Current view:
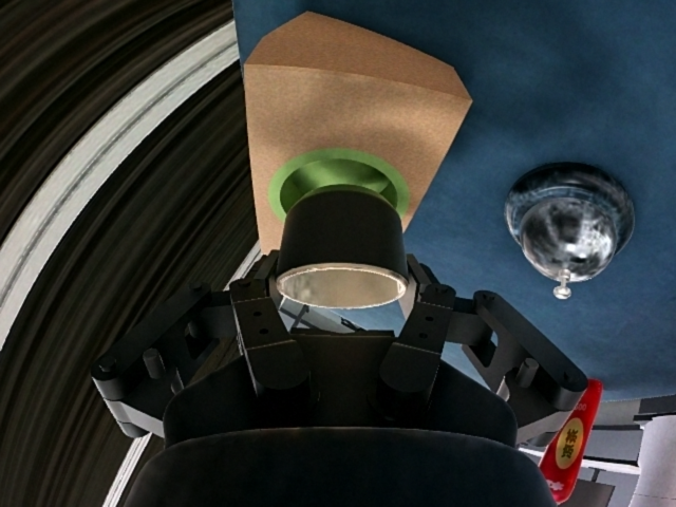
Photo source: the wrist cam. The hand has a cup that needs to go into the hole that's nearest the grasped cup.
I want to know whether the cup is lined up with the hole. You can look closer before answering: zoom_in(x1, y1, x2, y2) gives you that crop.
zoom_in(210, 80, 480, 350)
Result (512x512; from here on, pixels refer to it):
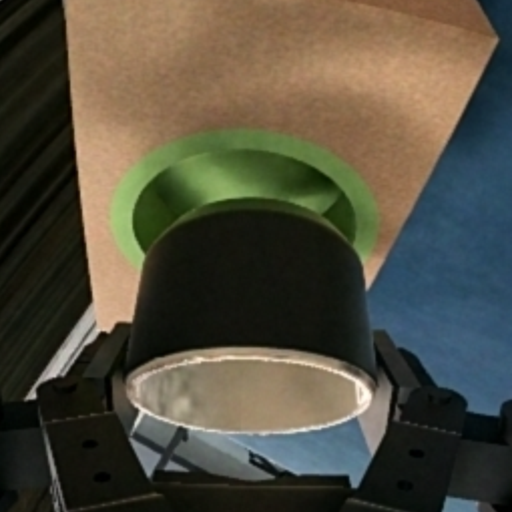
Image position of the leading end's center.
[253, 251]
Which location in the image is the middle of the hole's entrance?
[243, 233]
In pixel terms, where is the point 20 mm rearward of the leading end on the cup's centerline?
[252, 319]
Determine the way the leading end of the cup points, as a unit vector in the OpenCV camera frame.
[0.03, -0.90, 0.43]
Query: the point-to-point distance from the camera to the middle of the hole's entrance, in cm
15.9 cm
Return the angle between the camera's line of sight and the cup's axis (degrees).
57
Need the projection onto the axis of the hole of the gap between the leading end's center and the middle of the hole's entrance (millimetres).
6.6
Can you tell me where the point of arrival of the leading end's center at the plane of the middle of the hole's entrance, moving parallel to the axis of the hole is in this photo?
[254, 232]
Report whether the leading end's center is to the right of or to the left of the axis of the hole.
right
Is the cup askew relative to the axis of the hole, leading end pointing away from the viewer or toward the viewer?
toward
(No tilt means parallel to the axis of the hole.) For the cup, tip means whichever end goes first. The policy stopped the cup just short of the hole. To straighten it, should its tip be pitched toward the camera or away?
Its tip should be pitched away from the camera.
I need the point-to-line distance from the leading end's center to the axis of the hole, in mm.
2.8
